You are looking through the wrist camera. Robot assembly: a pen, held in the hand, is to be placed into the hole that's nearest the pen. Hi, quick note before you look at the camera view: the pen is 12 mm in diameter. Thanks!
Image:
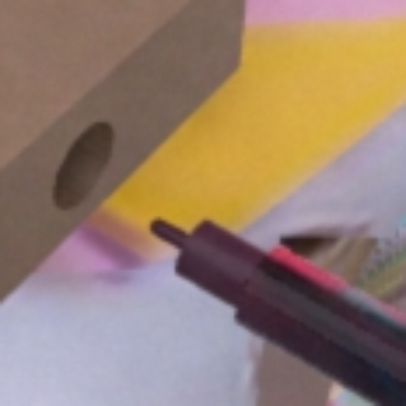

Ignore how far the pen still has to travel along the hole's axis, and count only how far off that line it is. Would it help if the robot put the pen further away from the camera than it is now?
No
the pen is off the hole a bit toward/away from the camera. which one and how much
away, 5.8 mm
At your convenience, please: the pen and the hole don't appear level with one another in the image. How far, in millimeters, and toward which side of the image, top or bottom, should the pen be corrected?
Toward the top, 2.4 mm
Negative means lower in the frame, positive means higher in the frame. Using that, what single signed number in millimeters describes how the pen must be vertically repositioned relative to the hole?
+2.4 mm
